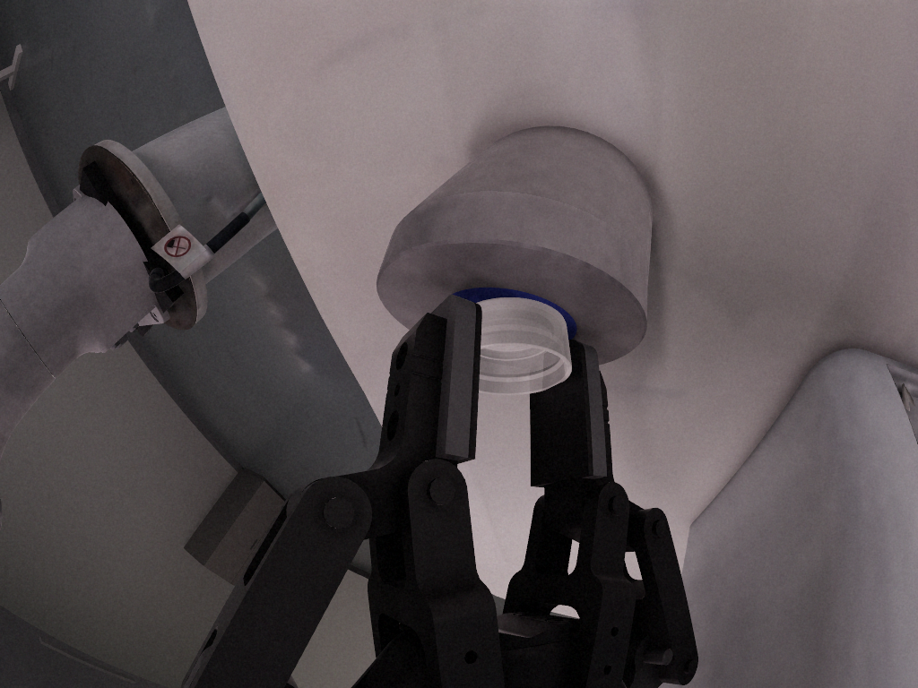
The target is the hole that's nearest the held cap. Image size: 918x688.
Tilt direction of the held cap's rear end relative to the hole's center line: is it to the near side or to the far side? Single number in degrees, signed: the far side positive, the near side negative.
-7

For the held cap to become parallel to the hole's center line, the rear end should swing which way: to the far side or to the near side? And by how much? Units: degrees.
7° to the far side

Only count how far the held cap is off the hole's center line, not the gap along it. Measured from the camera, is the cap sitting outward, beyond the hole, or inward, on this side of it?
Inward

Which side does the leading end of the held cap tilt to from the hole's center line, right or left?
Left
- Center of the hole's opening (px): [508, 322]
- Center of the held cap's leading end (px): [508, 328]
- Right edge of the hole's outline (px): [563, 332]
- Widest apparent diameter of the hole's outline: 112 px
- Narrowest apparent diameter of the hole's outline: 47 px
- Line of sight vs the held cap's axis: 60°
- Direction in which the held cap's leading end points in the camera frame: [0.04, -0.89, 0.46]
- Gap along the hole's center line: 5 mm
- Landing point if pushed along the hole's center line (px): [511, 311]
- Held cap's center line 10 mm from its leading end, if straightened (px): [501, 363]
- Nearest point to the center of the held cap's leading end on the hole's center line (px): [505, 338]
